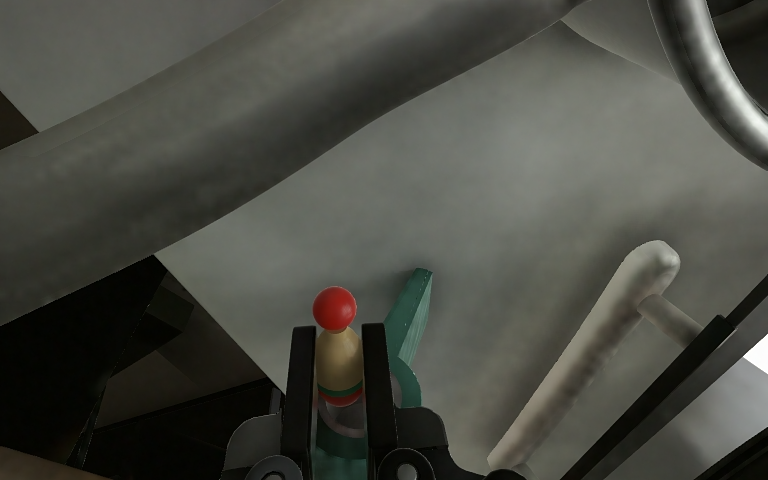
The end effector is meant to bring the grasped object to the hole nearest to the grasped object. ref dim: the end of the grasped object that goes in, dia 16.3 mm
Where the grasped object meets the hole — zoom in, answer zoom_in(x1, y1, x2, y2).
zoom_in(260, 260, 470, 470)
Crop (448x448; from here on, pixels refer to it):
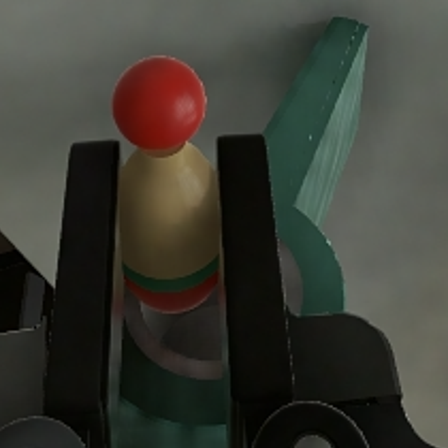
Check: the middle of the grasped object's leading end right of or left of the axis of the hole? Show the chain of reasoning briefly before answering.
Leading end at (175, 277), hole at (213, 289)
Gap along the axis ≈ 4.8 mm
Pushed straight in, it lands at (177, 295)
Its miss has a component of 36.5 px left
Scale that way ≈ 6.64 px/mm
Offset = 36.5 / 6.64 = 5.5 mm
Answer: Left
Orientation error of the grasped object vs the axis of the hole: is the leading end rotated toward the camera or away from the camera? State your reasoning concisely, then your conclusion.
If it were straight, the grasped object would be seen about 33° from end-on
It's seen about 35° from end-on
Its back end leans 35 - 33 = 2° away from the camera, so its leading end points toward the camera
Answer: Toward
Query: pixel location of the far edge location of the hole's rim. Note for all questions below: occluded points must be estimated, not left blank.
(207, 227)
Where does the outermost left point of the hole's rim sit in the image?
(139, 298)
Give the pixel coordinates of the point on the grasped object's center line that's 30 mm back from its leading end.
(161, 132)
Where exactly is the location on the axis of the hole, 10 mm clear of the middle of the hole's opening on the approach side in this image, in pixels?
(210, 250)
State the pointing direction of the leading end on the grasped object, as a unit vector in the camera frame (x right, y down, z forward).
[0.00, 0.83, 0.56]
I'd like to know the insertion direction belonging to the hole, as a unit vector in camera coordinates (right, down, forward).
[-0.01, 0.81, 0.59]
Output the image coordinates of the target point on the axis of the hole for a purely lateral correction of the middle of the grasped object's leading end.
(212, 270)
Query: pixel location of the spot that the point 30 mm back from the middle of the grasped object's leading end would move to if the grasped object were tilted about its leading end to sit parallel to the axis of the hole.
(161, 139)
